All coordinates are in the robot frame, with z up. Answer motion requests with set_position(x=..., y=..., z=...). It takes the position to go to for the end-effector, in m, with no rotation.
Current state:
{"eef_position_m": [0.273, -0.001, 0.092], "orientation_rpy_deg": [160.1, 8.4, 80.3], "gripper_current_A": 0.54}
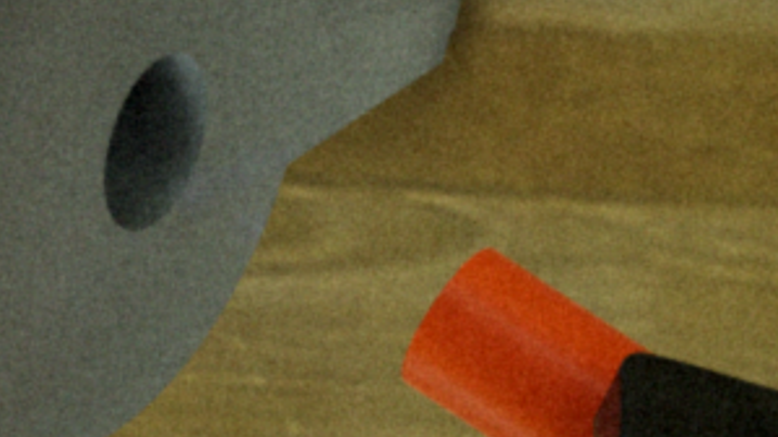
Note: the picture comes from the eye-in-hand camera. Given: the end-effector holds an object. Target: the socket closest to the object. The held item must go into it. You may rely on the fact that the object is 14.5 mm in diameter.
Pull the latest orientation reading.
[160.1, 8.4, 80.3]
